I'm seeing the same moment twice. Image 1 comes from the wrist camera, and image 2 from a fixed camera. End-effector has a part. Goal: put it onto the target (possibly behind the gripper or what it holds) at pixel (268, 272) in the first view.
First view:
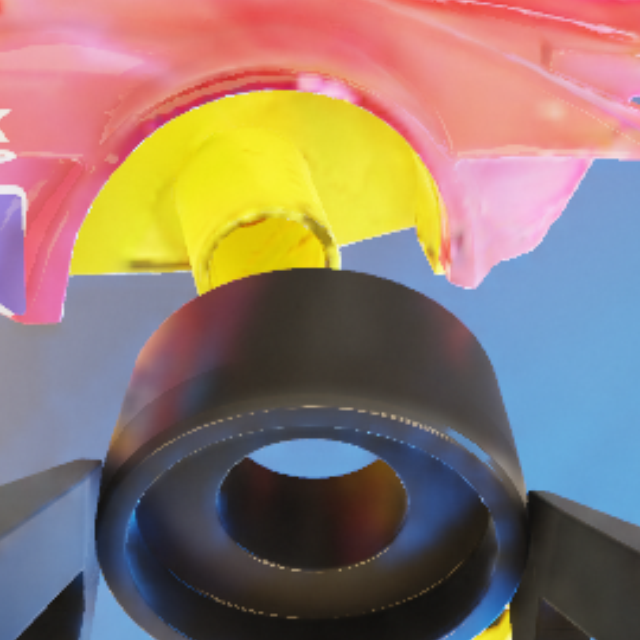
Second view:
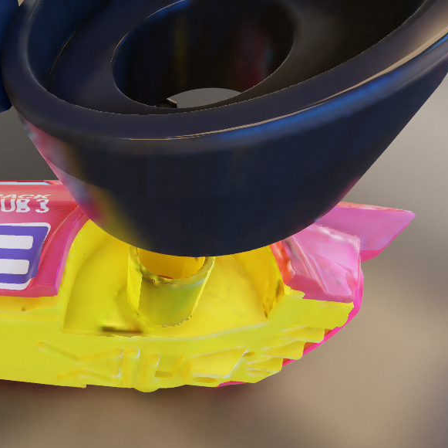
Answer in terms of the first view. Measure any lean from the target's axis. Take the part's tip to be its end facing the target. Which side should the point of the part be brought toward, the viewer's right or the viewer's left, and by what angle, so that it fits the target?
The viewer's left, 13°
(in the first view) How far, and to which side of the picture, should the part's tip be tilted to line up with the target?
13° to the left
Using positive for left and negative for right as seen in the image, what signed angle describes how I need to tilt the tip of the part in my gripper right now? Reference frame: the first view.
13°
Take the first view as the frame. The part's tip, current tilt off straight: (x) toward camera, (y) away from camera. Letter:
x
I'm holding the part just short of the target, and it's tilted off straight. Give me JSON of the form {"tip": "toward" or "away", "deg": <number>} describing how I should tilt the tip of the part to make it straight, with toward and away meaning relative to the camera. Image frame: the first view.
{"tip": "away", "deg": 3}
